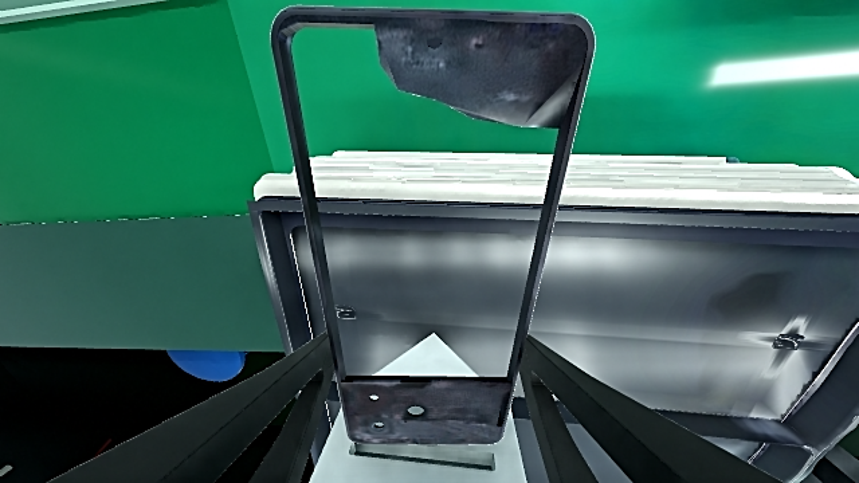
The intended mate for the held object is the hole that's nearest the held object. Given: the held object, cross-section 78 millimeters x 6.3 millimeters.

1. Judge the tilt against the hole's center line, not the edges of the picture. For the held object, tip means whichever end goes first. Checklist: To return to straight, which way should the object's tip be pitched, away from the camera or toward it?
The tip should be pitched 2.9° toward the camera.
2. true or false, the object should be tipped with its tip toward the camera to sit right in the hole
true
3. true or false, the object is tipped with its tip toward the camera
false
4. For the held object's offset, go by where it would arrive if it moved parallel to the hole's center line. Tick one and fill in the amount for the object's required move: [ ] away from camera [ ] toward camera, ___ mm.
Away from camera, 3 mm
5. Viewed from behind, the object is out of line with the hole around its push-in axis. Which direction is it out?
Counterclockwise
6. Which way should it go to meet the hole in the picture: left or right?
Left
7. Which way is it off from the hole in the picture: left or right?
Right
